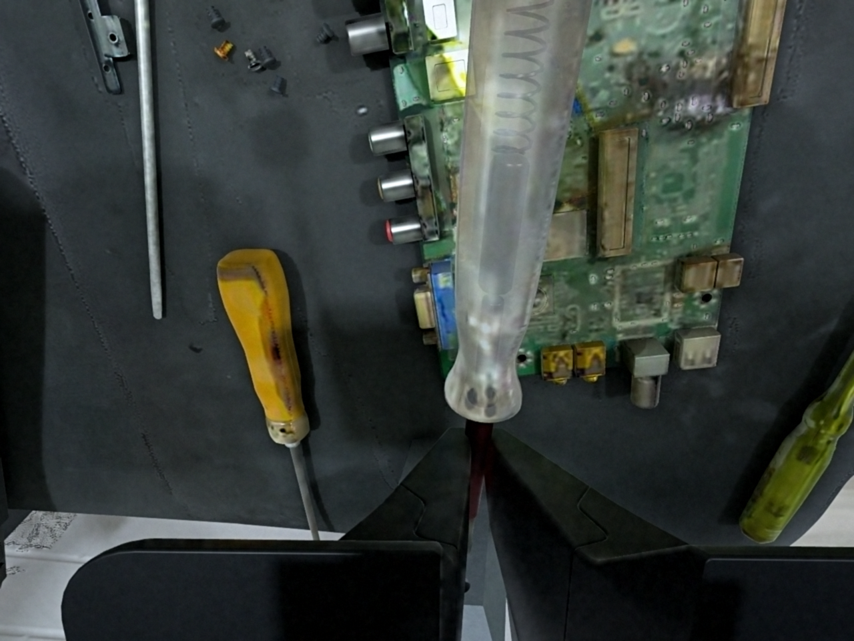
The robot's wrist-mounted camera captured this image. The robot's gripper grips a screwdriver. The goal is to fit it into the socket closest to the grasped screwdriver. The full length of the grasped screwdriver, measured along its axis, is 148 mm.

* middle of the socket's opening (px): (460, 585)
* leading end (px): (463, 555)
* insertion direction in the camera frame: [0.21, 0.87, 0.45]
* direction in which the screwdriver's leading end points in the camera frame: [-0.01, 0.78, 0.62]
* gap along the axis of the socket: 13.6 mm
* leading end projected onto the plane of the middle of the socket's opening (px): (471, 583)
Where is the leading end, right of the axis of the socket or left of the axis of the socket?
right
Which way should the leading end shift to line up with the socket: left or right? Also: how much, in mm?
left, 3.4 mm
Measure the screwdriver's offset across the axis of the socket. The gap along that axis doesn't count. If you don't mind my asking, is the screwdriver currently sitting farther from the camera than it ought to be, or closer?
closer
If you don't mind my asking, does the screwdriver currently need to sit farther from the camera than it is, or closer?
farther
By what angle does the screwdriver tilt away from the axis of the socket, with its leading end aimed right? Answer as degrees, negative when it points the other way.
-10.0
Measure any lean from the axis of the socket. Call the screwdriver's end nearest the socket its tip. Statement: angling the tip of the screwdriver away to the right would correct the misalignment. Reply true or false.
true
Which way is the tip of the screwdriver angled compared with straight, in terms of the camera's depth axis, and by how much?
Away from the camera, 13.8°
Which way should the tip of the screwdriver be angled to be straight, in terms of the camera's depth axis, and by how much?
Toward the camera, 13.8°
